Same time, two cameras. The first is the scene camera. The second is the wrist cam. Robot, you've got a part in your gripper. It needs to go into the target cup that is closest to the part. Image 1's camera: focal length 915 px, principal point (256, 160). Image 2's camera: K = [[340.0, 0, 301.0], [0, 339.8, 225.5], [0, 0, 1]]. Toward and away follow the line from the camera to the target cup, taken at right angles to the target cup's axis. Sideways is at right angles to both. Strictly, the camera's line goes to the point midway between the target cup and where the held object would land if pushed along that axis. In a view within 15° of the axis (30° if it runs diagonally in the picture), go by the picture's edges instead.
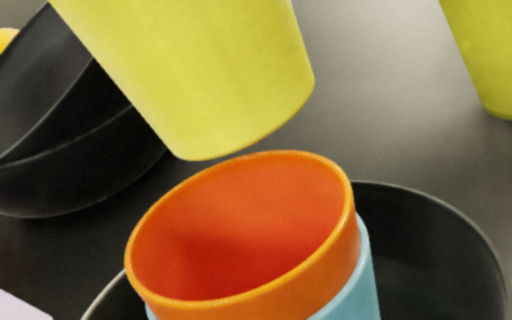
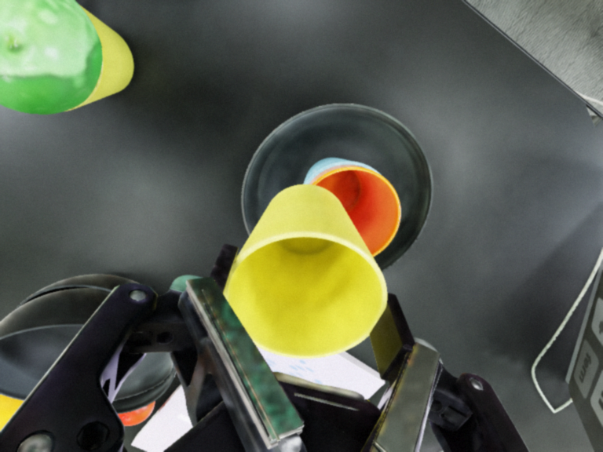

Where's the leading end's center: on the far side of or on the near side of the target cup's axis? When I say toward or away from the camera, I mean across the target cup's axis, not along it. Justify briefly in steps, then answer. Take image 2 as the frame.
Image 2: leading end at (305, 220), target cup at (349, 218)
Image 1: leading end at (243, 115), target cup at (235, 220)
Let g be the gap along the axis, d the offset away from image 2's camera, and s the offset to the right in image 2
s ≈ -30.1 mm
In image 2 it looks -13.1 mm out along the axis: 0.39 g + 0.91 d + 0.14 s = -13.1
In image 1 it looks 31.8 mm out along the axis: 0.83 g - 0.02 d - 0.55 s = 31.8
Solving: g = 17.9 mm, d = -17.5 mm
Answer: near side
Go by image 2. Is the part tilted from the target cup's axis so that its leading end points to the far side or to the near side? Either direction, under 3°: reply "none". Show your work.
Leading end at (305, 220)
50 mm back along its center line: (305, 262)
If it were straight, that would be at (311, 252)
The difference has a component of 8.2 px to the far side
At about 1.62 px/mm, that's 8.2 / 1.62 = 5.1 mm
Its tail end leans asin(5.1 / 50) = 6° that way, so its leading end points to the near side
Answer: near side
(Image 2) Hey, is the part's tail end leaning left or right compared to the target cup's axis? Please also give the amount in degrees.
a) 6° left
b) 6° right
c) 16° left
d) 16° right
a
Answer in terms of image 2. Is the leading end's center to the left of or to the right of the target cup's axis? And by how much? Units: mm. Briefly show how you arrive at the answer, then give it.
Leading end at (305, 220), target cup at (349, 218)
Gap along the axis ≈ 17.9 mm
Pushed straight in, it lands at (303, 211)
Its miss has a component of 40.6 px left
Scale that way ≈ 1.35 px/mm
Offset = 40.6 / 1.35 = 30.1 mm
Answer: 30.1 mm left
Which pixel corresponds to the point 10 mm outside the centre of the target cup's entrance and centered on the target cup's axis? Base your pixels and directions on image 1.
(224, 196)
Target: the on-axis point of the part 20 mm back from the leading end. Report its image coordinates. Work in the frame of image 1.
(217, 66)
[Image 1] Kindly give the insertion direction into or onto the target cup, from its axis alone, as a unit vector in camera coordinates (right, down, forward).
[0.32, 0.80, 0.51]
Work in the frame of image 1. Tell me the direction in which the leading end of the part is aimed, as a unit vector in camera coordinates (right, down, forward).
[0.44, 0.80, 0.41]
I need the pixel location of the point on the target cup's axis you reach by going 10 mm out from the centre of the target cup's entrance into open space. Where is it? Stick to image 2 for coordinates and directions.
(352, 223)
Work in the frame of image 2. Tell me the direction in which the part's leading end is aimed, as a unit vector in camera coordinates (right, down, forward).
[0.01, -0.49, 0.87]
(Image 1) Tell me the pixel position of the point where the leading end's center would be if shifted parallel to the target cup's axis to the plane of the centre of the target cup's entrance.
(259, 157)
